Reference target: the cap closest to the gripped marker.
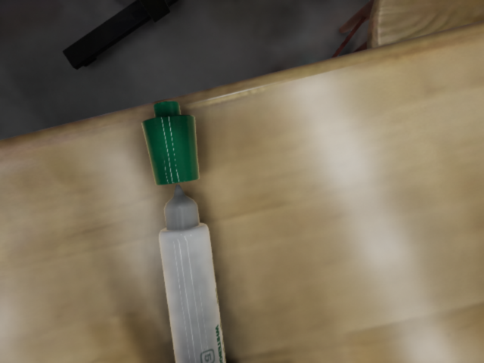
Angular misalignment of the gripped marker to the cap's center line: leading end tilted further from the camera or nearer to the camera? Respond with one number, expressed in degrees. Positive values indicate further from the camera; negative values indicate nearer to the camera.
0.6

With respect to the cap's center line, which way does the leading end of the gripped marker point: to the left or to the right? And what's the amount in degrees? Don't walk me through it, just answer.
Right, 1.0°

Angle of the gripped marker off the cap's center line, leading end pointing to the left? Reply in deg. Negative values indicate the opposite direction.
-1.0
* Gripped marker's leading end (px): (177, 184)
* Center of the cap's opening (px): (177, 182)
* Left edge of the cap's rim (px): (157, 185)
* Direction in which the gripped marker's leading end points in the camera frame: [-0.12, -0.99, -0.04]
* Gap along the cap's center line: 1 mm
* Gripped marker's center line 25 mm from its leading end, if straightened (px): (188, 254)
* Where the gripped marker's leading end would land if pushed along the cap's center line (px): (177, 182)
